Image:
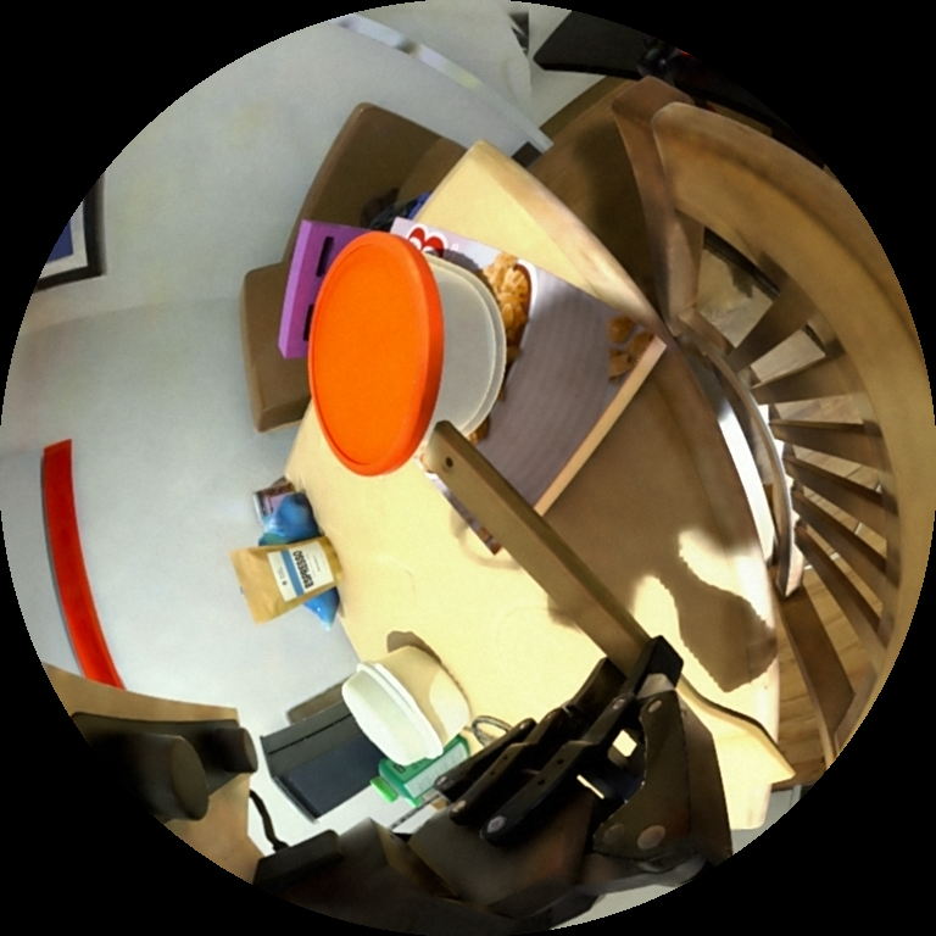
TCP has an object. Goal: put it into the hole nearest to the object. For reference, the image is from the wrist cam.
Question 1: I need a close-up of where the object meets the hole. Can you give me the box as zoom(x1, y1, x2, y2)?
zoom(150, 170, 620, 640)
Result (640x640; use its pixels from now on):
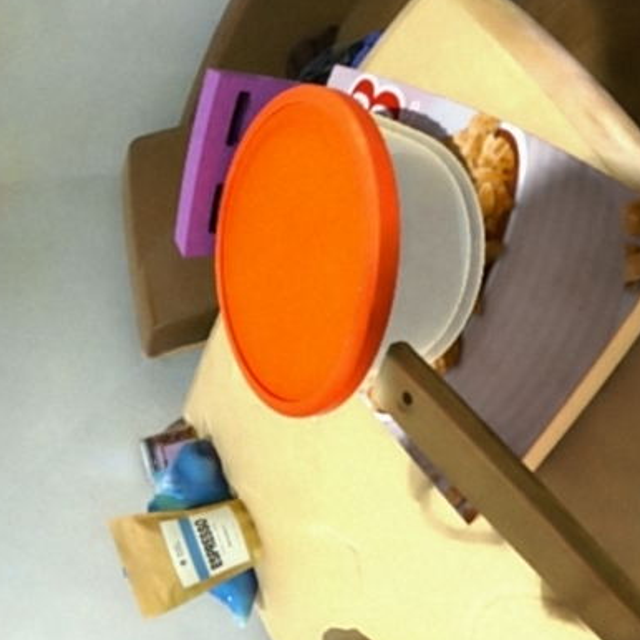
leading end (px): (384,367)
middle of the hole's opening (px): (218,208)
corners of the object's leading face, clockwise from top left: (390,340), (401,337), (380,390), (369,394)
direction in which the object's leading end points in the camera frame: [-0.63, -0.69, 0.36]
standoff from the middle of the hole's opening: 164.7 mm
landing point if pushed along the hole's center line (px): (242,198)
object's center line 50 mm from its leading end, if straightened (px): (465,461)

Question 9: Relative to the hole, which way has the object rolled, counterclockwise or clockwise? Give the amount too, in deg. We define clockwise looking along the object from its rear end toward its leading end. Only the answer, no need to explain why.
counterclockwise, 3°

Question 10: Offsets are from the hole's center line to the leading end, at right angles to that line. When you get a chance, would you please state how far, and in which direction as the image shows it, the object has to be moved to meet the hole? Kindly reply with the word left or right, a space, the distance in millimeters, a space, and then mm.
left 15.7 mm

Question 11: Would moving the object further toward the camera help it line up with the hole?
Yes

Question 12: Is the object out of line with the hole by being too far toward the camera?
No

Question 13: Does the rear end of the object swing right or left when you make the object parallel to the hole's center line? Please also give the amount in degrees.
left, 1°

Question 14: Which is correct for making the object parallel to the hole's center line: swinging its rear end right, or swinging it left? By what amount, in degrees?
left, 1°
